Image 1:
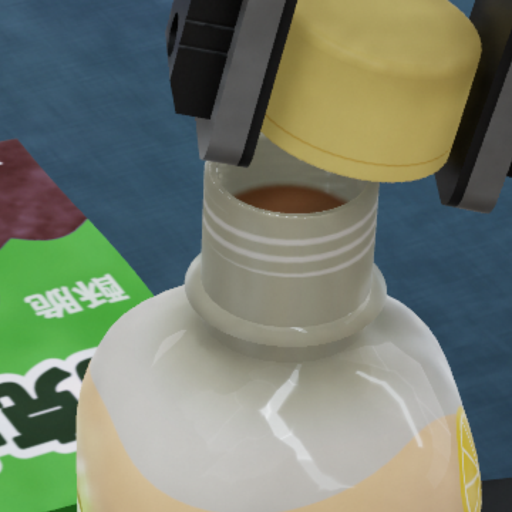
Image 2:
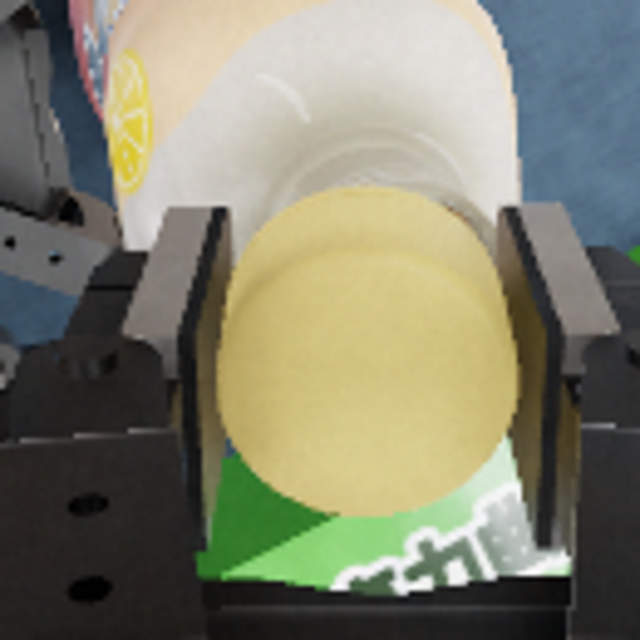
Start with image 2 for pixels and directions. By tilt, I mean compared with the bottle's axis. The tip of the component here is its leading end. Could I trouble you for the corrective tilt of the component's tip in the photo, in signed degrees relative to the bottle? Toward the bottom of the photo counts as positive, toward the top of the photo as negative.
+2°
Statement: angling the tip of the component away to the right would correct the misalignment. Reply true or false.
false
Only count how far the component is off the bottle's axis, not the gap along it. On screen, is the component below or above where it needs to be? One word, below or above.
above
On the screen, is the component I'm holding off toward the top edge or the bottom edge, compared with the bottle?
top
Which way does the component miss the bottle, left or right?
left
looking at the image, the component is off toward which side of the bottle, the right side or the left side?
the left side
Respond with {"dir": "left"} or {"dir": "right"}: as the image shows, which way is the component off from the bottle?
{"dir": "left"}
